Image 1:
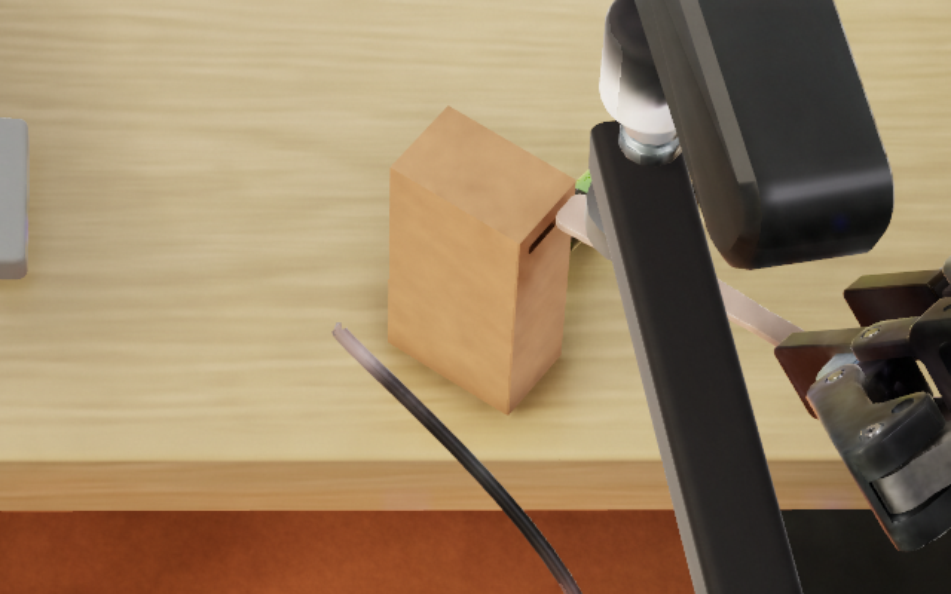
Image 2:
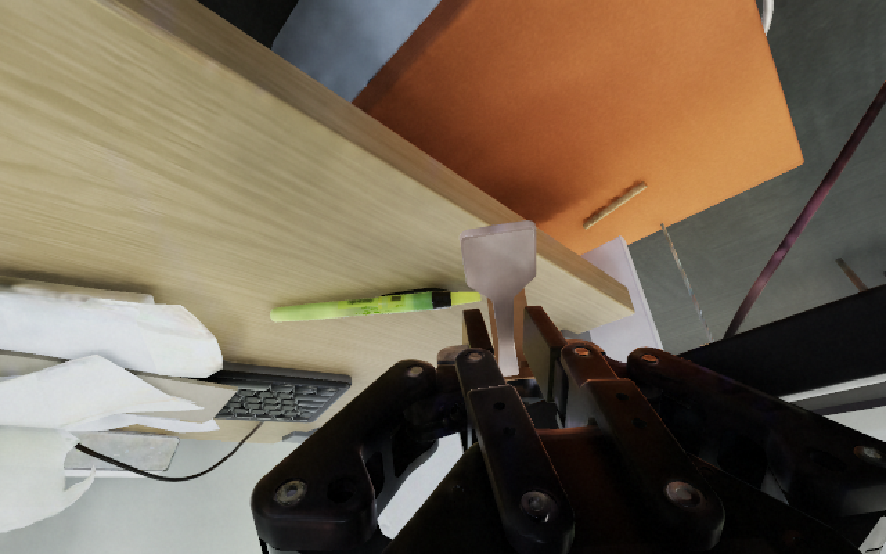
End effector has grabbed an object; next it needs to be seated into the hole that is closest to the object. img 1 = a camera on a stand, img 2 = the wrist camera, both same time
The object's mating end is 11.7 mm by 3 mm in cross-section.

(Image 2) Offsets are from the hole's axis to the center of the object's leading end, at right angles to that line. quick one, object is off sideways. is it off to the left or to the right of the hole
to the left
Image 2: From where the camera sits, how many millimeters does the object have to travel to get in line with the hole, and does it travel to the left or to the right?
6.9 mm, to the right
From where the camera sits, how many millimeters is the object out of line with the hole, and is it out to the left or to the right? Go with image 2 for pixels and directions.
6.9 mm, to the left
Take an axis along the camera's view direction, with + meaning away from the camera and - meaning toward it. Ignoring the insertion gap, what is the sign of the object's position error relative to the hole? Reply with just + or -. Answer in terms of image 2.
-
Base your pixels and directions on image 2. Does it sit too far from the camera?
No.
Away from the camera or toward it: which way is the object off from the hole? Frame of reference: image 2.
toward
